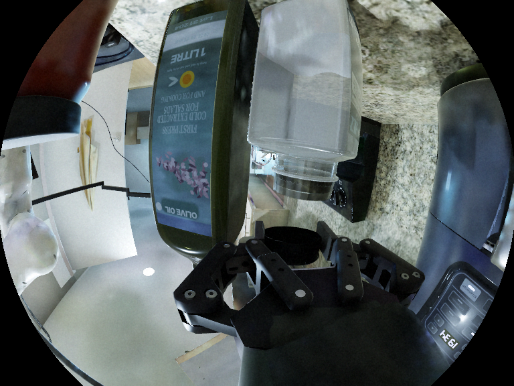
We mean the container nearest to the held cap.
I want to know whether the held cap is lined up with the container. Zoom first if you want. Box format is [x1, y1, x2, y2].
[250, 160, 360, 270]
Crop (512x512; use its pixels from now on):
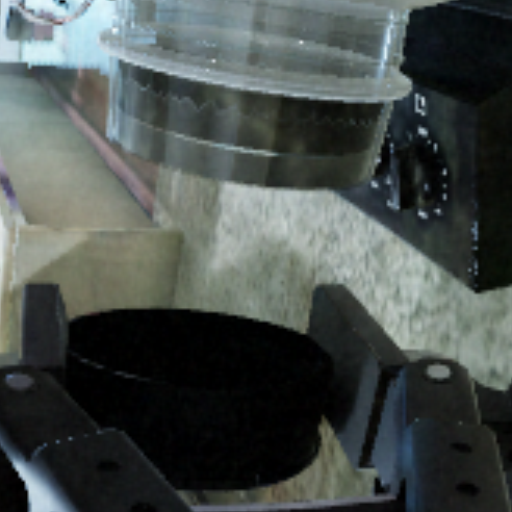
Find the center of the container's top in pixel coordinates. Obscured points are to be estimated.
(240, 149)
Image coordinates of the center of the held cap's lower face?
(194, 342)
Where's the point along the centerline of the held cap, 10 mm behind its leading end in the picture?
(188, 391)
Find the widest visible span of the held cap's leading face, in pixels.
281
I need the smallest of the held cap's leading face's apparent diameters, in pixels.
79
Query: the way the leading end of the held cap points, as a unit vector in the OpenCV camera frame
[0.07, -1.00, -0.07]
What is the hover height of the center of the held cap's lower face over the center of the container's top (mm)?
39.0
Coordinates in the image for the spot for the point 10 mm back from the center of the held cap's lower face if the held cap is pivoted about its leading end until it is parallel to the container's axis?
(186, 386)
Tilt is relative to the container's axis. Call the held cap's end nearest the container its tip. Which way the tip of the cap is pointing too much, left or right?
It points too much to the left.
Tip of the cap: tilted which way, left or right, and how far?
4° to the left
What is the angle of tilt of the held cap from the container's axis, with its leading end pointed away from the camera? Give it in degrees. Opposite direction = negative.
11
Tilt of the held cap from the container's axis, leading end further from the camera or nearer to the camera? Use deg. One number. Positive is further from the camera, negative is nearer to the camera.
11
